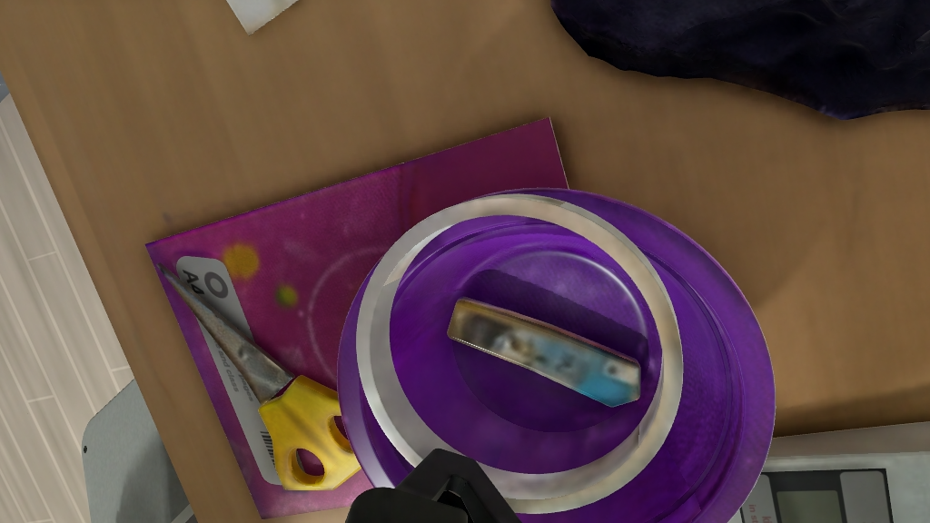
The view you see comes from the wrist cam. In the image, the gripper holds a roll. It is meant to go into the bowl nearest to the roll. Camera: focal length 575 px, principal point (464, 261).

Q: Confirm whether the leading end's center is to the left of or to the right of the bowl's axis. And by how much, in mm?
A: 11.5 mm left
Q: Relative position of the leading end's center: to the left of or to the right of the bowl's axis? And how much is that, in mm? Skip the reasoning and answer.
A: 11.5 mm left
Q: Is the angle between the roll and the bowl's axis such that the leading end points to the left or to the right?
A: right
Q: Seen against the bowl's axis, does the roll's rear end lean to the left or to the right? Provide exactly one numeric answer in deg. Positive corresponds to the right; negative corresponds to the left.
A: -7
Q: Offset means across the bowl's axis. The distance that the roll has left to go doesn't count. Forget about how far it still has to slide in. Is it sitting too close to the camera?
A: Yes
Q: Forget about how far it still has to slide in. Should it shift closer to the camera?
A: No
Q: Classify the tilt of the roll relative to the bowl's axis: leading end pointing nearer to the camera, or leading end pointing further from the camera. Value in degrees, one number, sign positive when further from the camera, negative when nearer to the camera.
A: +3
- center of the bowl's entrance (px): (540, 409)
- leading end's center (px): (515, 347)
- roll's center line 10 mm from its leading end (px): (508, 358)
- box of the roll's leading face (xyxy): [376, 194, 680, 487]
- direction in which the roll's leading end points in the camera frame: [0.30, -0.18, 0.94]
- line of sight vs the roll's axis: 23°
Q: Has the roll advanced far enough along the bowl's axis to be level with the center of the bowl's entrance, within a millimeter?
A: no
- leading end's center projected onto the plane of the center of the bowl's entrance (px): (523, 319)
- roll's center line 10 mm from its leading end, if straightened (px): (512, 360)
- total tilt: 8°
